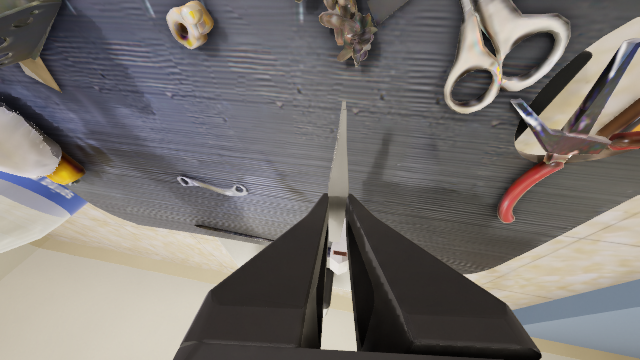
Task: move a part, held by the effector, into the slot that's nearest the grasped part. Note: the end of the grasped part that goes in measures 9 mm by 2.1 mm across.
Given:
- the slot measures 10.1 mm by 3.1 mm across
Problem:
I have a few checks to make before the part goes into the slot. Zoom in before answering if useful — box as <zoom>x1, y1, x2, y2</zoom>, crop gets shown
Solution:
<zoom>290, 190, 390, 290</zoom>
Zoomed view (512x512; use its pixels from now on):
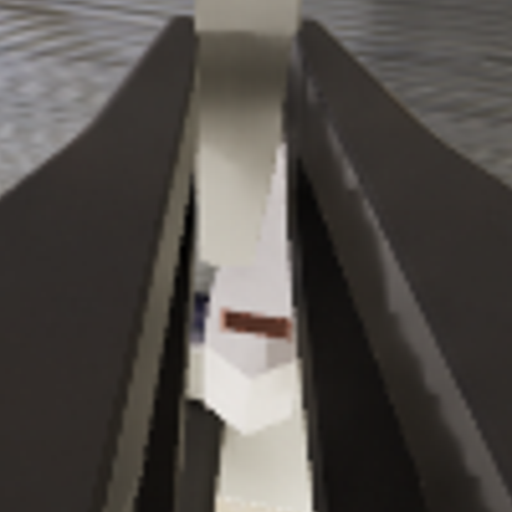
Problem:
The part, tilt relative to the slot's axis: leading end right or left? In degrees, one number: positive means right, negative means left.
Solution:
-1
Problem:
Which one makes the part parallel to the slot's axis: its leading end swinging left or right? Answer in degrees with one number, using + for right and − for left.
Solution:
1
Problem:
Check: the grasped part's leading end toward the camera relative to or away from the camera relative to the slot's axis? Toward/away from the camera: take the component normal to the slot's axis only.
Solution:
Away
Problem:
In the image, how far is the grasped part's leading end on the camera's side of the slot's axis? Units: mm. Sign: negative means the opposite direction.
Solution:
-2.8
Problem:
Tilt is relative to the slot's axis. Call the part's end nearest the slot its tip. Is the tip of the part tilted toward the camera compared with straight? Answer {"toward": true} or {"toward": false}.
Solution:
{"toward": false}
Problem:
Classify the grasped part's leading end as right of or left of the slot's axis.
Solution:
Left
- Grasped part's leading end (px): (228, 259)
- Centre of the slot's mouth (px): (255, 324)
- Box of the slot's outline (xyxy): [223, 310, 286, 338]
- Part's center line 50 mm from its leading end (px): (238, 96)
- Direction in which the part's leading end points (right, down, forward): [0.03, 0.62, 0.78]
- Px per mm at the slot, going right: 6.2
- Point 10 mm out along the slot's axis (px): (257, 297)
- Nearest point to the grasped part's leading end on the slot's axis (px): (258, 280)
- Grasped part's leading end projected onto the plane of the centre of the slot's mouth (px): (226, 304)
